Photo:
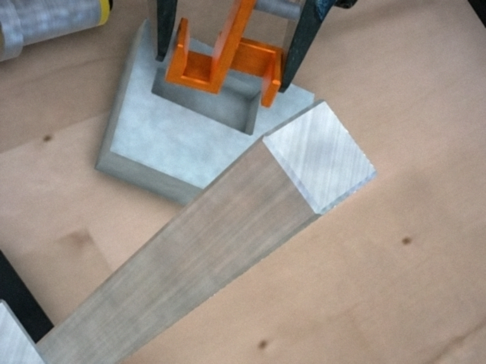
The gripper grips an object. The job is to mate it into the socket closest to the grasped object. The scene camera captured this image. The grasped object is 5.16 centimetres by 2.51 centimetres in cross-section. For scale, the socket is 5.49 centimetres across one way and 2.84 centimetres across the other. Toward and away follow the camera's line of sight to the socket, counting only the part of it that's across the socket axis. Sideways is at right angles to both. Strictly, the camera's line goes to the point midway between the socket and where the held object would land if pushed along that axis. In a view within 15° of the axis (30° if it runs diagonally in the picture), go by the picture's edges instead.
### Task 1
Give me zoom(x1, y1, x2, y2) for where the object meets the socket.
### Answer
zoom(70, 0, 310, 240)
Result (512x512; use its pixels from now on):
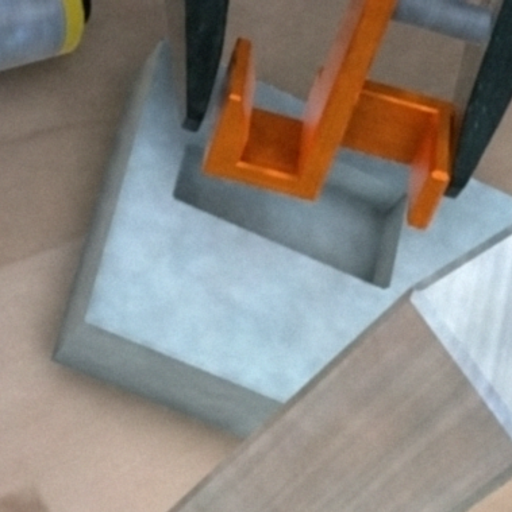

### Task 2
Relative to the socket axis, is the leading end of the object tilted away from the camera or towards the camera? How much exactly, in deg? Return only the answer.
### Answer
towards, 6°

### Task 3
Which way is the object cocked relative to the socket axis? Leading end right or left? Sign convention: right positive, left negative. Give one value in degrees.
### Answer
15

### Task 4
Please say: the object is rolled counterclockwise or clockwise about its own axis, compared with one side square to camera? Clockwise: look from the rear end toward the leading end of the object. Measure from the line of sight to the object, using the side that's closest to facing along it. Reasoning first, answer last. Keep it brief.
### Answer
Across its leading end, its midline runs from (207,136) to (428,195)
Square to the camera, that would run from (211,122) to (425,209)
So it's rolled about 10° counterclockwise
So: counterclockwise

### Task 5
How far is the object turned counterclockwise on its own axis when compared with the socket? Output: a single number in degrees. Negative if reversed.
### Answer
2
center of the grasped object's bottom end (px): (318,166)
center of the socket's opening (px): (293,195)
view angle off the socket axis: 39°
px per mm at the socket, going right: 4.4
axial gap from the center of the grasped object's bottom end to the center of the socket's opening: 13.0 mm
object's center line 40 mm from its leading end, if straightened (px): (402,76)
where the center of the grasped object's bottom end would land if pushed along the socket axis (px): (293,193)
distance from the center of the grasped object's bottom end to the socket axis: 0.5 mm
